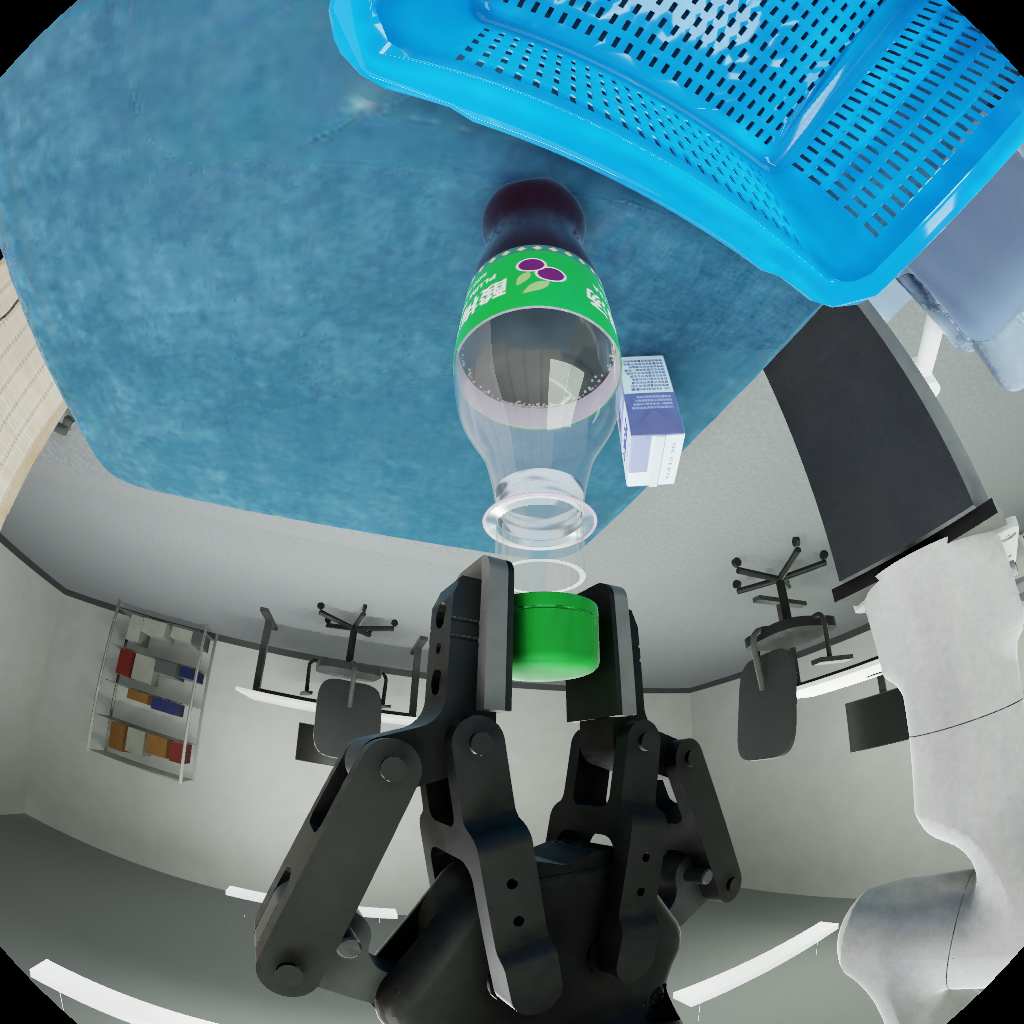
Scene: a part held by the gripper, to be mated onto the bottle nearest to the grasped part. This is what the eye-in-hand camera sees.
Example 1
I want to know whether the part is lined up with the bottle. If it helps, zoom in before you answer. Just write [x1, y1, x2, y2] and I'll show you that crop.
[440, 520, 630, 710]
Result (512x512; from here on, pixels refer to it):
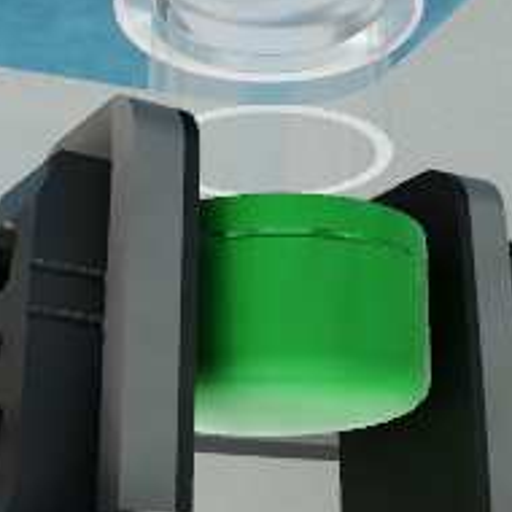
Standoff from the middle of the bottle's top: 8.5 mm
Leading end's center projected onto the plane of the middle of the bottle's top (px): x=272, y=167
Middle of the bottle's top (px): x=269, y=156
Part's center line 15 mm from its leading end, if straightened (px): x=272, y=391
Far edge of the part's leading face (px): x=272, y=288
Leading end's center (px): x=272, y=245
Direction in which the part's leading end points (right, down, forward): [0.01, -0.86, 0.51]

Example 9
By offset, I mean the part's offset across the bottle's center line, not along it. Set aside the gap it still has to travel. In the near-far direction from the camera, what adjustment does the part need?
Move it nearer the camera.

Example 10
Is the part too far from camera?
Yes

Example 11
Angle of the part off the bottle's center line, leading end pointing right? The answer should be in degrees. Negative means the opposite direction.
-1
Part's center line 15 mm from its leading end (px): x=274, y=391
